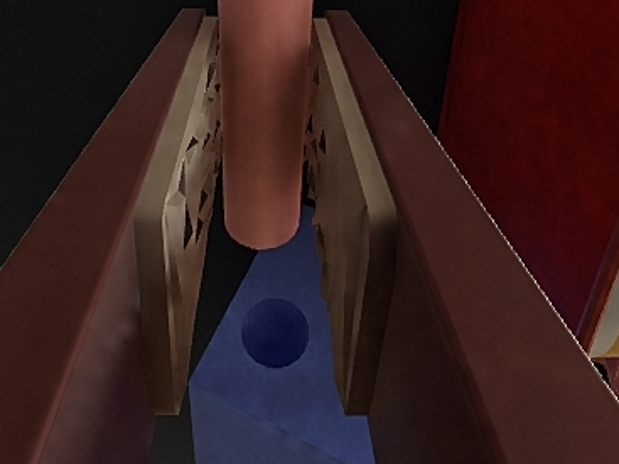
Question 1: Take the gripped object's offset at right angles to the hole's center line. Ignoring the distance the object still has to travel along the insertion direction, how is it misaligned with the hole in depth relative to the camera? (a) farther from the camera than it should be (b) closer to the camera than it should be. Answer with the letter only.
b

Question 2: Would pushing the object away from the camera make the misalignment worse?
No

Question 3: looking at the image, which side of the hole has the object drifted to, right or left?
left

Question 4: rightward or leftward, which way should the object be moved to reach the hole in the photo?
rightward
